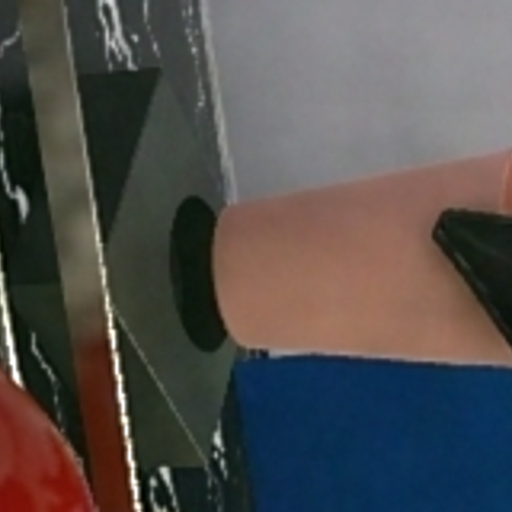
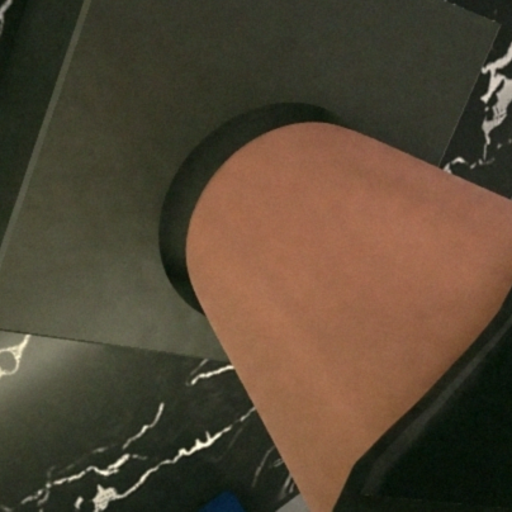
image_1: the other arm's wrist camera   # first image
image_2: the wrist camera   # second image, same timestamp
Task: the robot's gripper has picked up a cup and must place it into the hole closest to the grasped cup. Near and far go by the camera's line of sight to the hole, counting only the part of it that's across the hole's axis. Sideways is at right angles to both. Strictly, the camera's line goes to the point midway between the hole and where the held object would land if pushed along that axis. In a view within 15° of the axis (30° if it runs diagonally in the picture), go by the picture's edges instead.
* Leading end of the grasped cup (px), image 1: (238,276)
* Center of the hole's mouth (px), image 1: (202,275)
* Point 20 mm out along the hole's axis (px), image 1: (244,273)
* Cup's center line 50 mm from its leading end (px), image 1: (346,270)
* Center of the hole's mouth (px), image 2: (274,218)
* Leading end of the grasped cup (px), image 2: (294,231)
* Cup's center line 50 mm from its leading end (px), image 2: (392,323)
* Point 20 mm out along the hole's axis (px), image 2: (306,248)
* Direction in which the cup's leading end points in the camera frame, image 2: [-0.46, -0.42, 0.78]
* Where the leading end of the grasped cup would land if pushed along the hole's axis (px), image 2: (261,201)
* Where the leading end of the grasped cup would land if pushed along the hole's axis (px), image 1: (196,279)
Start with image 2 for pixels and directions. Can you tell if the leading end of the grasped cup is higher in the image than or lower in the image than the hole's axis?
Higher
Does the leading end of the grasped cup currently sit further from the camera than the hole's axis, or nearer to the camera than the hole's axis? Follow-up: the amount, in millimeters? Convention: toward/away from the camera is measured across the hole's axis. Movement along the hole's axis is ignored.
Nearer, 6.9 mm
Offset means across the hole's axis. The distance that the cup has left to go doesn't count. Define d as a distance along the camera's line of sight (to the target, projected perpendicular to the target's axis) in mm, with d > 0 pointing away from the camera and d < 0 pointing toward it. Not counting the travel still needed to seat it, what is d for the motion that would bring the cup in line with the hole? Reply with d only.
6.9
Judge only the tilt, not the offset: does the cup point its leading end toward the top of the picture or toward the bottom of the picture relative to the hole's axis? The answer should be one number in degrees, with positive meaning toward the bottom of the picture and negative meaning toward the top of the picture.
0
